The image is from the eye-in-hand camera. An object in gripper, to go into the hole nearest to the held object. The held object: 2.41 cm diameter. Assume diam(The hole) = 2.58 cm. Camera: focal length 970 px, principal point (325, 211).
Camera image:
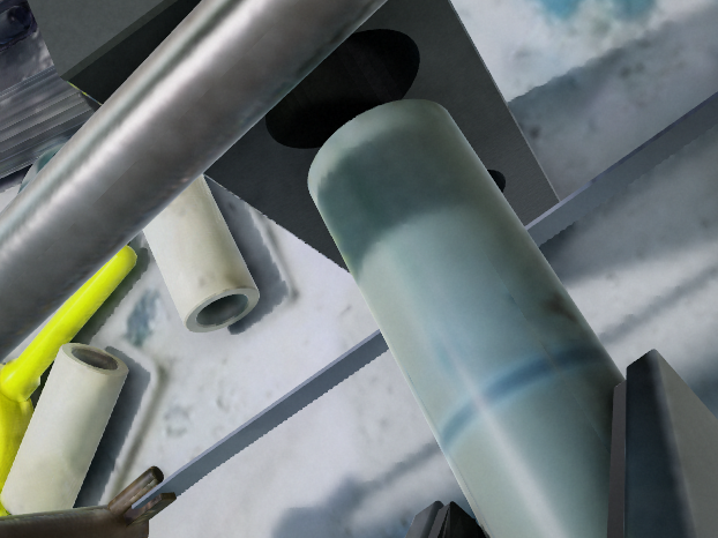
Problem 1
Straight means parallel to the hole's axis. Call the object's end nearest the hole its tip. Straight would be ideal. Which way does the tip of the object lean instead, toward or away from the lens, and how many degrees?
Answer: Away from the lens, 6°

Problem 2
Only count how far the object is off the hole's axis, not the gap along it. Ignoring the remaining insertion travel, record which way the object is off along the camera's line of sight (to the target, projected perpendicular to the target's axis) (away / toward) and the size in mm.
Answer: Away, 4.9 mm

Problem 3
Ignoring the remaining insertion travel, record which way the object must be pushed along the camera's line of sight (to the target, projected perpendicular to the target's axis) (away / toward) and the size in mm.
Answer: Toward, 4.9 mm
